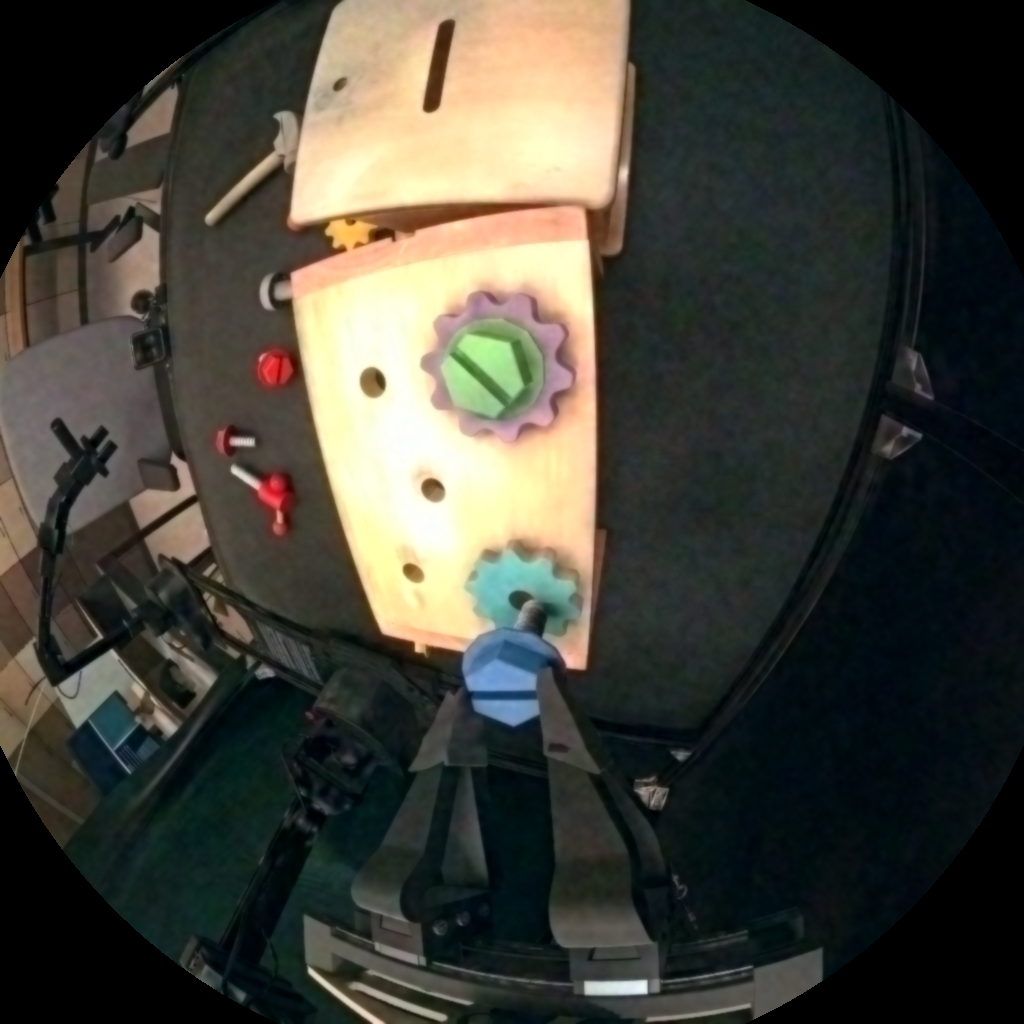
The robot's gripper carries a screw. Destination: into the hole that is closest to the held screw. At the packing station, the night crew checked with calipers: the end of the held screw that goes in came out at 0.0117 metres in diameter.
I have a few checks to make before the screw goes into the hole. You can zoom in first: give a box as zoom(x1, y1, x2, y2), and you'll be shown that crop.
zoom(460, 580, 610, 730)
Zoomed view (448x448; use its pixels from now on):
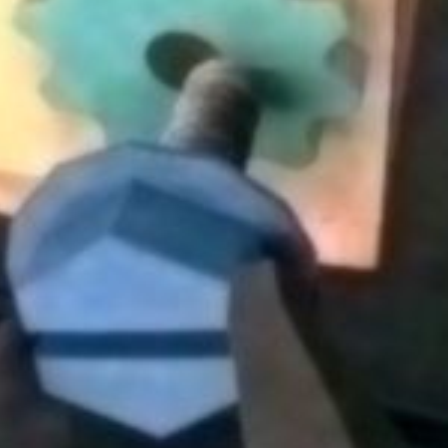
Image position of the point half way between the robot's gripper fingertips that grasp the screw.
(145, 297)
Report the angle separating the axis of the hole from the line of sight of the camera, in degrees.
44°
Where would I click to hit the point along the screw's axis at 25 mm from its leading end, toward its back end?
(191, 177)
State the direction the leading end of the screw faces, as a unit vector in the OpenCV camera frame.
[0.21, -0.22, 0.95]
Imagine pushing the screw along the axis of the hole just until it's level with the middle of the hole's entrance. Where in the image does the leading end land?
(226, 78)
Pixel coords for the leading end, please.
(222, 89)
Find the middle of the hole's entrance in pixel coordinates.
(184, 63)
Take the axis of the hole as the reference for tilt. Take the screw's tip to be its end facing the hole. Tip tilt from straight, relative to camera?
17° away from the camera.
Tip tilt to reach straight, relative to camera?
17° toward the camera.
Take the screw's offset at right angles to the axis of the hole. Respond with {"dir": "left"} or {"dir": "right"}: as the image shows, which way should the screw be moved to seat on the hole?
{"dir": "left"}
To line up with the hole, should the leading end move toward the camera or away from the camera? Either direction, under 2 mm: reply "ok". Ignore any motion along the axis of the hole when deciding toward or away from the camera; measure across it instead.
ok
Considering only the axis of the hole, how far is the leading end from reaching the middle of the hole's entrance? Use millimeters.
2.5 mm
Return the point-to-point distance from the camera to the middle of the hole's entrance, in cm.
17.2 cm
